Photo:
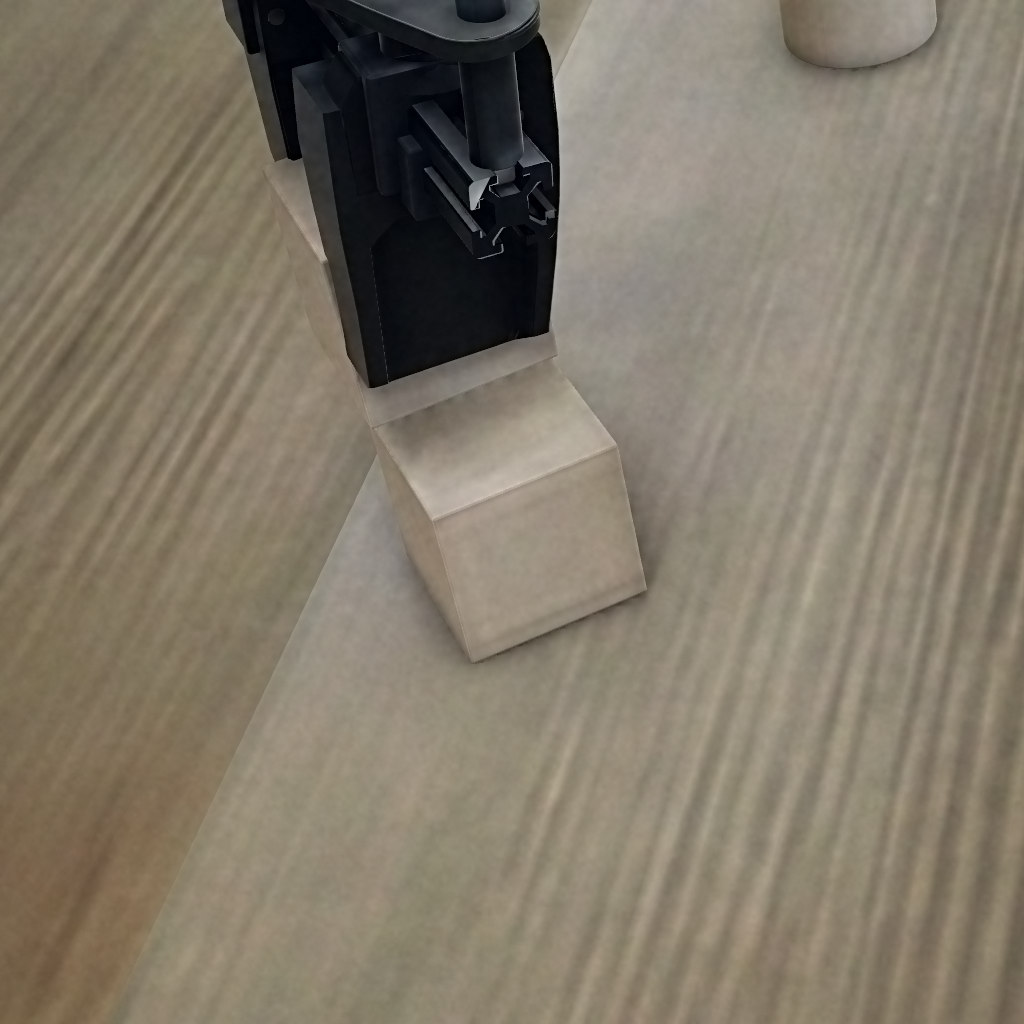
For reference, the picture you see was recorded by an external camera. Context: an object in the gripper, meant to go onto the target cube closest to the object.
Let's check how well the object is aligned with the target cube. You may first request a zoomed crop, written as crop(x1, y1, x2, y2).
crop(200, 70, 740, 610)
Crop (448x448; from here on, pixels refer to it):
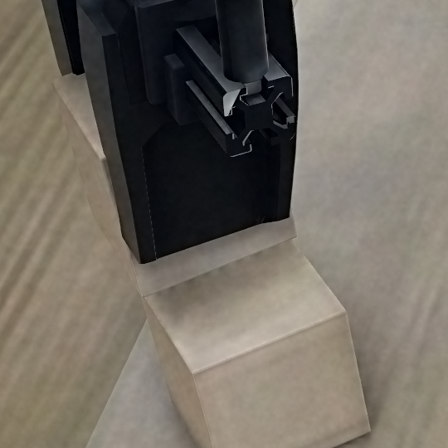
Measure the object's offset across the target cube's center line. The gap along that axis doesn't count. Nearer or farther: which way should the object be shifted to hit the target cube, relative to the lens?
Nearer
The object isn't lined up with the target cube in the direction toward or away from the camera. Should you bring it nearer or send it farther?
Nearer
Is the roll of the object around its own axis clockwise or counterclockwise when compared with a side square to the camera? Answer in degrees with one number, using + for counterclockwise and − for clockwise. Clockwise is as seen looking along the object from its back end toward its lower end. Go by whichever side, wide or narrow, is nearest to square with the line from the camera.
11
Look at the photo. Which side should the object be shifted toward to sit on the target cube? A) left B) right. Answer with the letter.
B
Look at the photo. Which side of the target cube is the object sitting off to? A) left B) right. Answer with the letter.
A
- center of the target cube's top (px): (239, 296)
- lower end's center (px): (193, 226)
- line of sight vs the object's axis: 55°
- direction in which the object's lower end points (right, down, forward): [0.19, 0.75, 0.63]
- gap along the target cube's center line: 11 mm
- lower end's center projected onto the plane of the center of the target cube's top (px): (206, 276)
